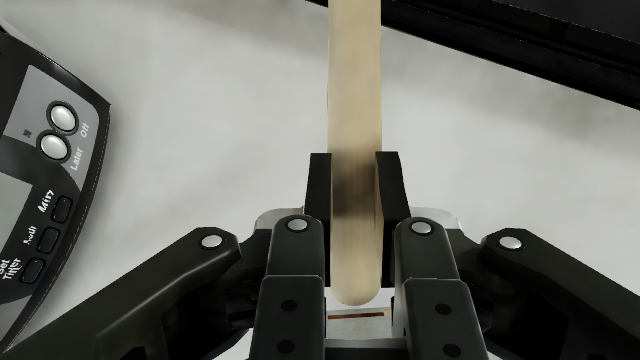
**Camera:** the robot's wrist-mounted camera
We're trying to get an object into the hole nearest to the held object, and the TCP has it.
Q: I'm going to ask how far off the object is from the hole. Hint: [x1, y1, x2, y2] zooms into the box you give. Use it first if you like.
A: [230, 100, 480, 350]
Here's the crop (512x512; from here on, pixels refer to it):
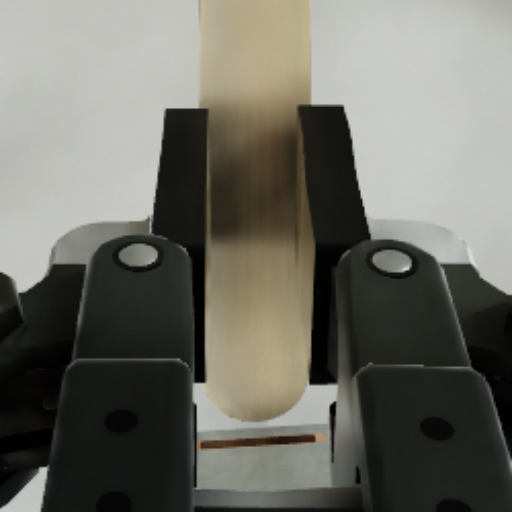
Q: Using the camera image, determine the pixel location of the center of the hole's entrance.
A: (257, 441)
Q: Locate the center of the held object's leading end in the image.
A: (254, 420)
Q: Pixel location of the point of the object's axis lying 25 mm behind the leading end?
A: (254, 277)
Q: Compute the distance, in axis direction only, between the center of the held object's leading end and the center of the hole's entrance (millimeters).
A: 1 mm
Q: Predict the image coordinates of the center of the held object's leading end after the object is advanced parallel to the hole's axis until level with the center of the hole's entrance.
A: (254, 426)
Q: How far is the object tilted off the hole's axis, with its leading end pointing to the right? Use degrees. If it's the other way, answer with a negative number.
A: -4
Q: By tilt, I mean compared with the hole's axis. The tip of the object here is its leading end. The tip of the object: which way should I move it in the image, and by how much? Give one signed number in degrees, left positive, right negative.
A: -4°
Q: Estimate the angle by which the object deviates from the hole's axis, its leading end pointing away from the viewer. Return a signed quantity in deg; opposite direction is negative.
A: 1
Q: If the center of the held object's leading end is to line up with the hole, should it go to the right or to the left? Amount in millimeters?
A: 0 mm
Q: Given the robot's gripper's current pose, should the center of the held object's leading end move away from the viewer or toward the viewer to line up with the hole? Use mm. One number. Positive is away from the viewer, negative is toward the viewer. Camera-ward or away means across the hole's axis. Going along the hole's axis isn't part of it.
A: -5
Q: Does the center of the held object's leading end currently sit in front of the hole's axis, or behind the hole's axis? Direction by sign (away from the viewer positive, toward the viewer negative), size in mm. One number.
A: 5
